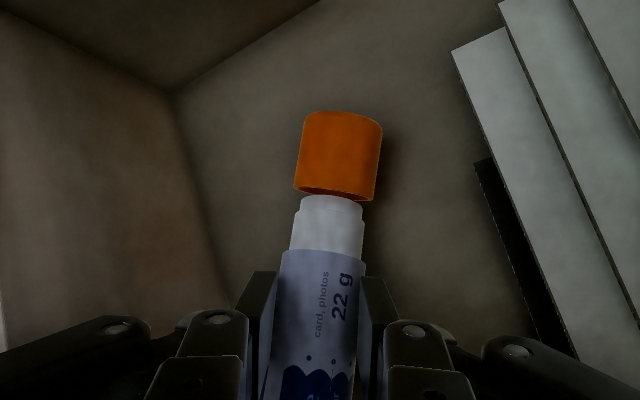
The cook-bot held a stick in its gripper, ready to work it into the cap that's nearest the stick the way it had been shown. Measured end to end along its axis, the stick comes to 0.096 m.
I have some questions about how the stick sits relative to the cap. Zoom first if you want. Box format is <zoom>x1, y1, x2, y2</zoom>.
<zoom>180, 70, 510, 400</zoom>
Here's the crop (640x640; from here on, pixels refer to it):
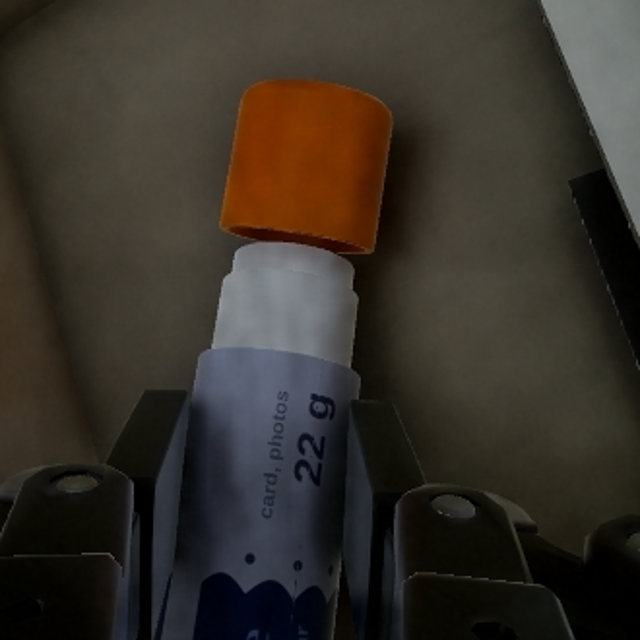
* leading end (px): [294, 264]
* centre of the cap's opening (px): [296, 240]
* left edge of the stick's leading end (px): [234, 255]
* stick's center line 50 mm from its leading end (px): [250, 574]
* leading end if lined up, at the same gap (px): [292, 264]
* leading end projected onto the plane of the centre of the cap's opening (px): [297, 240]

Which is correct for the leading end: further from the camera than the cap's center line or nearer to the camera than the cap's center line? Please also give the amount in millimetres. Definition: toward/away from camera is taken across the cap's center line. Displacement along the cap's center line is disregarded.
Unclear from this view: probably between 7 mm nearer and 7 mm further. I'd look again from closer, or from another side.

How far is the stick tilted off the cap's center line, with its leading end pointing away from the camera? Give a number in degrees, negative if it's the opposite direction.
15

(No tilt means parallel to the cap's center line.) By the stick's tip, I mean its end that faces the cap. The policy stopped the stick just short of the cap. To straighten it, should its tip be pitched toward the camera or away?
Its tip should be pitched toward the camera.
